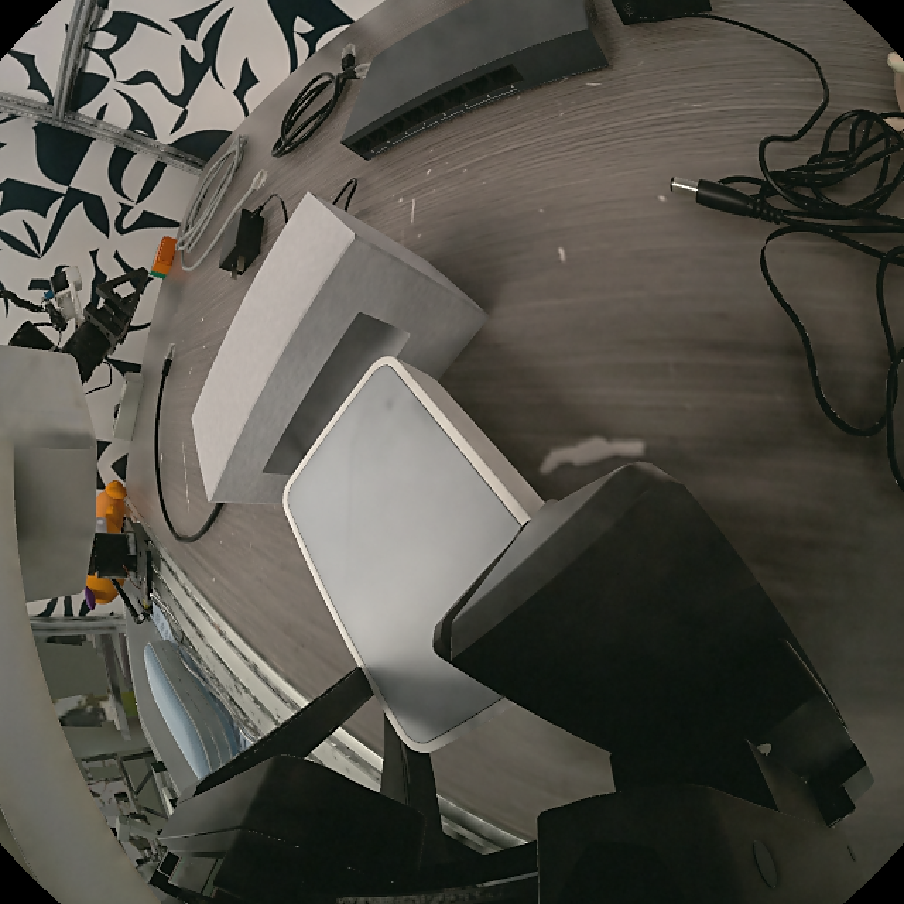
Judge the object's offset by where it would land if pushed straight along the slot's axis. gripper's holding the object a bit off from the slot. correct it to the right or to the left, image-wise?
to the left
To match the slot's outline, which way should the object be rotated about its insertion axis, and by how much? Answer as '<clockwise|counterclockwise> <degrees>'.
counterclockwise 6
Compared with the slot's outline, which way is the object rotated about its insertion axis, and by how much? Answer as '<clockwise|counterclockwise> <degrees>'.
clockwise 6
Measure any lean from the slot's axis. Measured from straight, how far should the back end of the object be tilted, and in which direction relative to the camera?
3°, away from the camera
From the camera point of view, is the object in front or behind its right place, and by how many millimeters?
Behind, 9.3 mm
